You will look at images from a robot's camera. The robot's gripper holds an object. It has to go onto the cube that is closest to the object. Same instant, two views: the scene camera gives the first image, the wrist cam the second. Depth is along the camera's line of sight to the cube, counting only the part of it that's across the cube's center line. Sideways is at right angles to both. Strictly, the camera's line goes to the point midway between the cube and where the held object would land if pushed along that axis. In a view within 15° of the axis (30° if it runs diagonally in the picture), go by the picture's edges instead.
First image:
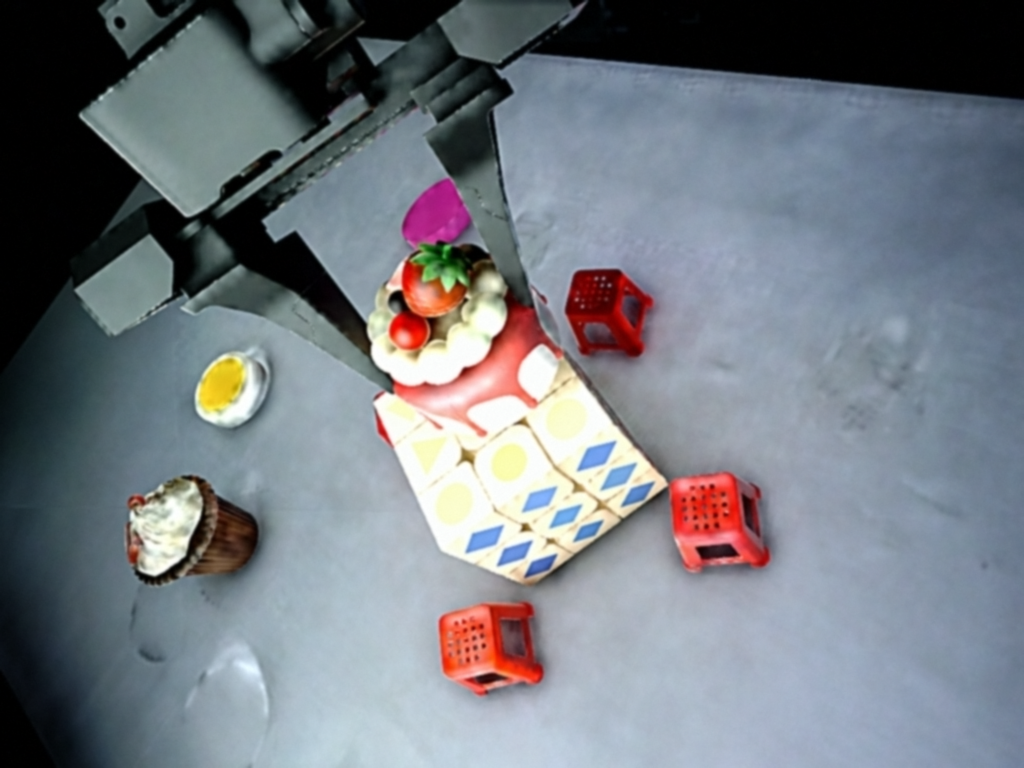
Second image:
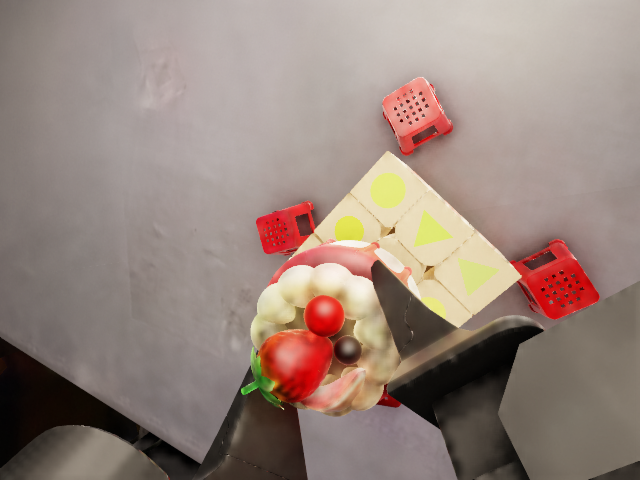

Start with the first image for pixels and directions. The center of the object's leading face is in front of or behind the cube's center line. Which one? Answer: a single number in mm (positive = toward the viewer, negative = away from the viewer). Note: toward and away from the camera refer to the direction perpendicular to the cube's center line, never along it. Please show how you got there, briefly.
The first image: leading end at [487, 358], cube at [480, 411]
The second image: leading end at [354, 310], cube at [387, 271]
Let g be the gap along the axis, d the offset away from the first image's camera, and s the offset downward in the first image
s ≈ -19.1 mm
In the first image it looks 11.0 mm out along the axis: 0.6 g + 0.8 d + 0.04 s = 11.0
In the second image it looks 1.6 mm across the axis (right is positive): 0.97 d - 0.23 s = 1.6
Solving: g = 23.4 mm, d = -2.9 mm
=> +2.9
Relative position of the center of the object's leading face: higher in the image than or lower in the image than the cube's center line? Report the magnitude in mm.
higher, 19.1 mm
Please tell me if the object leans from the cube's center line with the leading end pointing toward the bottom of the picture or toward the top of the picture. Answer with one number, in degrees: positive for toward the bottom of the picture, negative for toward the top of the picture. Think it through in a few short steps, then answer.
Leading end at [487, 358]
50 mm back along its center line: [421, 298]
If it were straight, that would be at [421, 298]
The difference has a component of 0.3 px toward the bottom of the picture
At about 2.81 px/mm, that's 0.3 / 2.81 = 0.1 mm
Its rear end leans asin(0.1 / 50) = 0° that way
=> 0
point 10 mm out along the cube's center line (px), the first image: [469, 403]
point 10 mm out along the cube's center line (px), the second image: [384, 275]
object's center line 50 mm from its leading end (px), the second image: [317, 350]
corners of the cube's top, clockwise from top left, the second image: [386, 148], [524, 276], [388, 386], [279, 267]
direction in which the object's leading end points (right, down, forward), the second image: [0.34, -0.10, 0.93]
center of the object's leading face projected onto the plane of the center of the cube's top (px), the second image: [365, 298]
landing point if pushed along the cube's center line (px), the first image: [512, 381]
